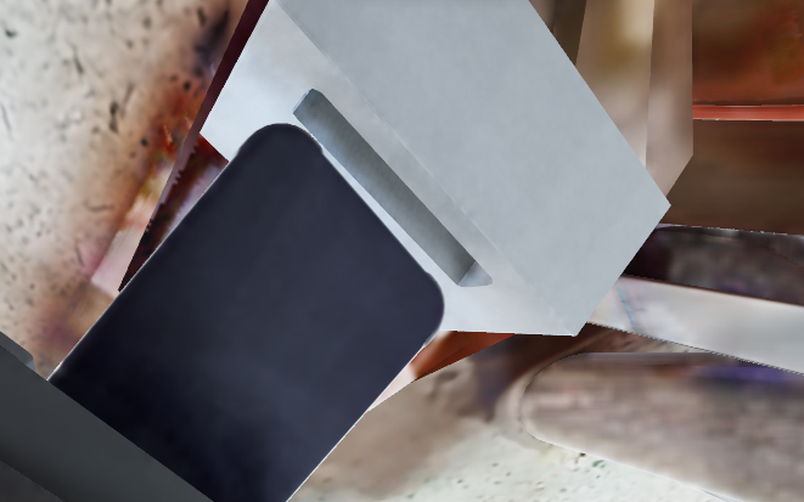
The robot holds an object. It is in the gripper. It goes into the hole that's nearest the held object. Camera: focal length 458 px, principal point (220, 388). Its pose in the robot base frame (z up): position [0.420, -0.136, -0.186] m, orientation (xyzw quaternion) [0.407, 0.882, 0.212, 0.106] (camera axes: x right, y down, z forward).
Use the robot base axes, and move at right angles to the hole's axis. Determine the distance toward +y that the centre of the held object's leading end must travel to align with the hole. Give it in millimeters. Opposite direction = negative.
7.2

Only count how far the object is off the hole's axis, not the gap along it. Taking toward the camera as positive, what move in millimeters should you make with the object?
-11.9 mm

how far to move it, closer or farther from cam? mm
farther, 11.9 mm

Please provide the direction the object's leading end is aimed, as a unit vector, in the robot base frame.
[-0.95, 0.05, -0.32]

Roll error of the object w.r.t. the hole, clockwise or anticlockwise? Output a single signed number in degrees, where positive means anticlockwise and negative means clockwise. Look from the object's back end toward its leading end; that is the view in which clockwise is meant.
-1

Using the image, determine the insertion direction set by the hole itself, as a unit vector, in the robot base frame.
[-0.92, 0.00, -0.40]

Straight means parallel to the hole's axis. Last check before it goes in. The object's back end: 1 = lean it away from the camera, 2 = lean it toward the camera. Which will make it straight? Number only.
2

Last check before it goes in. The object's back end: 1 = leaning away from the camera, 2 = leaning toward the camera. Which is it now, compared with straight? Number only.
1

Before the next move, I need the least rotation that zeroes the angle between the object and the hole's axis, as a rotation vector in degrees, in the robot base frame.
[-1, -5, 3]

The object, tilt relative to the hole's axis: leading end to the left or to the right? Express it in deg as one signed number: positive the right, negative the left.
4

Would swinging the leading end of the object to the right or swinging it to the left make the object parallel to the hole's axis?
left

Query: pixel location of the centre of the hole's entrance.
(396, 200)

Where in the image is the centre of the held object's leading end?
(371, 214)

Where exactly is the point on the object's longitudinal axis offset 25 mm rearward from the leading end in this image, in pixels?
(315, 279)

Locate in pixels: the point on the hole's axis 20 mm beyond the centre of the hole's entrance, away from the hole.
(359, 249)

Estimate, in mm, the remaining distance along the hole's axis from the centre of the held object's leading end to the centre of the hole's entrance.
14.9 mm

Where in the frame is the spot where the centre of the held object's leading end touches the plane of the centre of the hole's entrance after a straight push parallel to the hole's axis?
(401, 175)
